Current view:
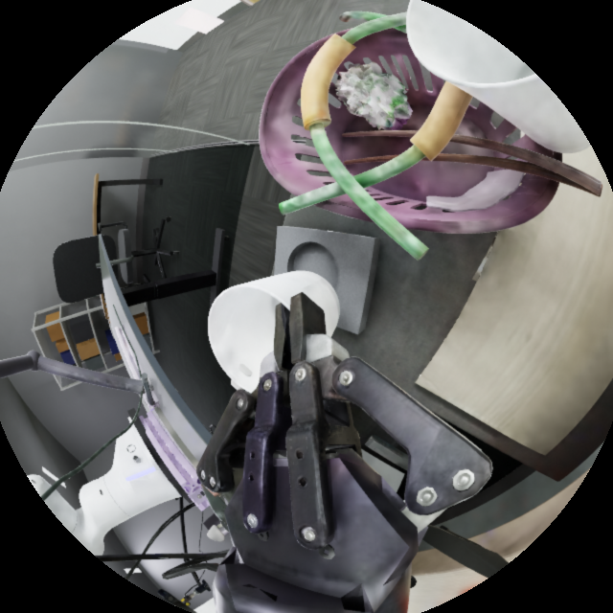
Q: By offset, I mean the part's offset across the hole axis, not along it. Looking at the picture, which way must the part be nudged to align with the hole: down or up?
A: Up
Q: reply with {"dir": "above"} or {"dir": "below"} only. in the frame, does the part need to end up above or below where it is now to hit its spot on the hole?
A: {"dir": "above"}
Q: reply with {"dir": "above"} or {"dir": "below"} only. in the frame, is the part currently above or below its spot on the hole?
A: {"dir": "below"}
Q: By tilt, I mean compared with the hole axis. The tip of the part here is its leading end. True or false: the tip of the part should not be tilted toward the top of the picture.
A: True
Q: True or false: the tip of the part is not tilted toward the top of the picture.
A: False
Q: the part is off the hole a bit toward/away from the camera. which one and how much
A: toward, 14 mm
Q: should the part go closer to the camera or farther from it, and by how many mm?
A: farther from the camera, 14 mm
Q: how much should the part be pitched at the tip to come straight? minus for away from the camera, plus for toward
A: +14°
